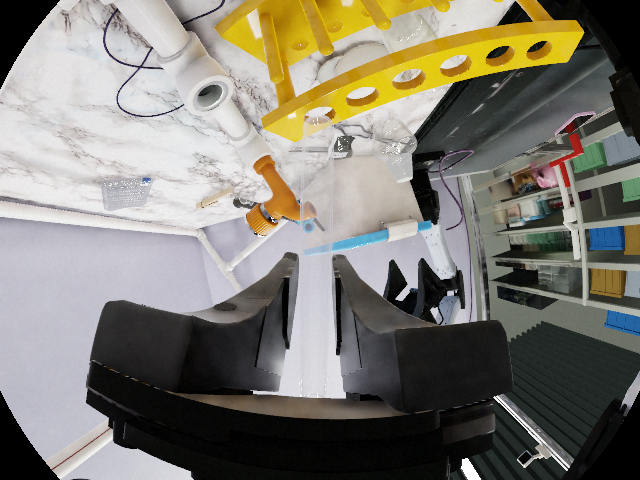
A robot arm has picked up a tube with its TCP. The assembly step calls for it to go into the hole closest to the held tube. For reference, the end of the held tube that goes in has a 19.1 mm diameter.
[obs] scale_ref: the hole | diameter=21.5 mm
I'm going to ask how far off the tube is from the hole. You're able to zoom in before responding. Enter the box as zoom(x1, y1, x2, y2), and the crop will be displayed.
zoom(210, 50, 380, 220)
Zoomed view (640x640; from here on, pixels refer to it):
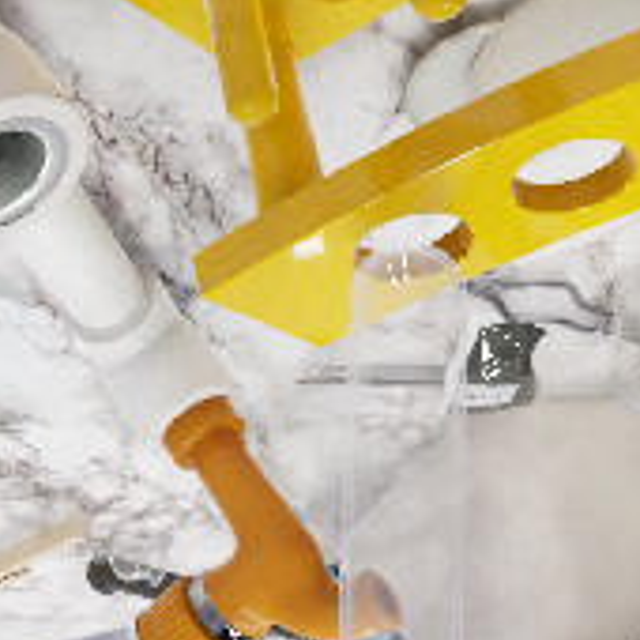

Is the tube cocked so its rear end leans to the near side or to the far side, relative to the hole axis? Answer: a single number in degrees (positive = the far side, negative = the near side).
5

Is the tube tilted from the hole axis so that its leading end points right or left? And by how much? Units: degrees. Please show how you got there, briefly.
Leading end at (409, 246)
50 mm back along its center line: (402, 532)
If it were straight, that would be at (479, 519)
The difference has a component of 78.5 px left
At about 6.38 px/mm, that's 78.5 / 6.38 = 12.3 mm
Its rear end leans asin(12.3 / 50) = 14° that way, so its leading end points right
Final answer: right, 14 deg

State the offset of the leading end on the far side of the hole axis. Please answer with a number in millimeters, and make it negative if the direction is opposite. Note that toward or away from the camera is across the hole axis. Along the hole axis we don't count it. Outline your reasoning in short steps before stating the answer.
Leading end at (409, 246), hole at (413, 249)
Gap along the axis ≈ 4.7 mm
Pushed straight in, it lands at (403, 224)
Its miss has a component of 26.2 px to the near side
Scale that way ≈ 2.86 px/mm
Offset = 26.2 / 2.86 = 9.2 mm
Final answer: -9.2
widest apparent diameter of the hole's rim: 123 px
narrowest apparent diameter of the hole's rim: 60 px
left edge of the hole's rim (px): (354, 264)
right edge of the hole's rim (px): (473, 235)
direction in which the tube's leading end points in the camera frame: [0.02, -1.00, -0.07]
